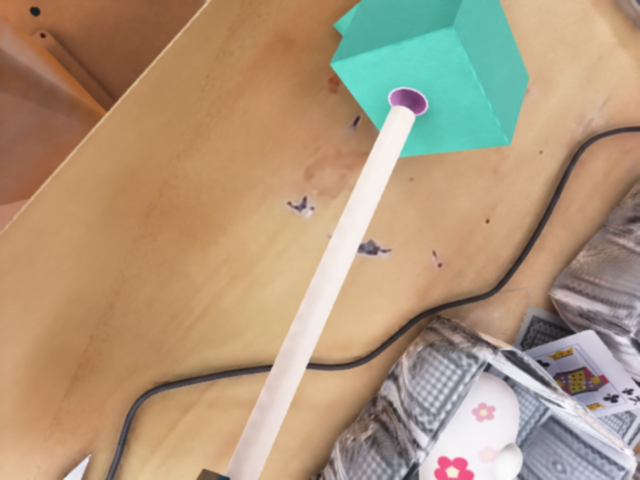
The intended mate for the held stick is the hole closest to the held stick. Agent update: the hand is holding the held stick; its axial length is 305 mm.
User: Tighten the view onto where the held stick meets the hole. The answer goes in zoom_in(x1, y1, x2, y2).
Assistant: zoom_in(350, 60, 480, 190)
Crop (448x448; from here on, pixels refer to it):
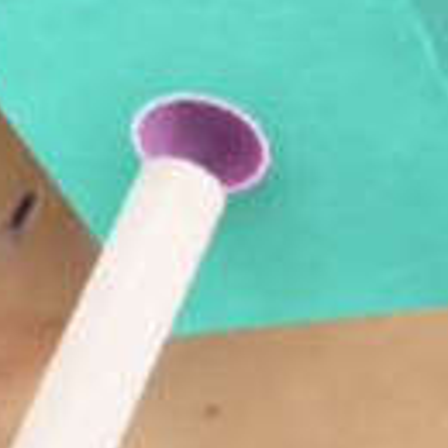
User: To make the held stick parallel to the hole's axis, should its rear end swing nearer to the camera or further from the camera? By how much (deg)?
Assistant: 6° nearer
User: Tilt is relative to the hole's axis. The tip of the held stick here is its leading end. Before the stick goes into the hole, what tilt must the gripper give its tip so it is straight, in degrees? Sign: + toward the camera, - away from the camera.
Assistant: -6°
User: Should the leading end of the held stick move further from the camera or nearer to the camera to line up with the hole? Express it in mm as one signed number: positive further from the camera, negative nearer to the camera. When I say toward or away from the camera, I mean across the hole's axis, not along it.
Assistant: 0.6
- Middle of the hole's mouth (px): (199, 145)
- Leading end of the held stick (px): (182, 185)
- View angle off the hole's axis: 50°
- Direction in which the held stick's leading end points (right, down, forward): [0.39, -0.88, 0.27]
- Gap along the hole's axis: 6.9 mm
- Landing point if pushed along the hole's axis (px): (200, 141)
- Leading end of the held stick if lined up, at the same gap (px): (182, 189)
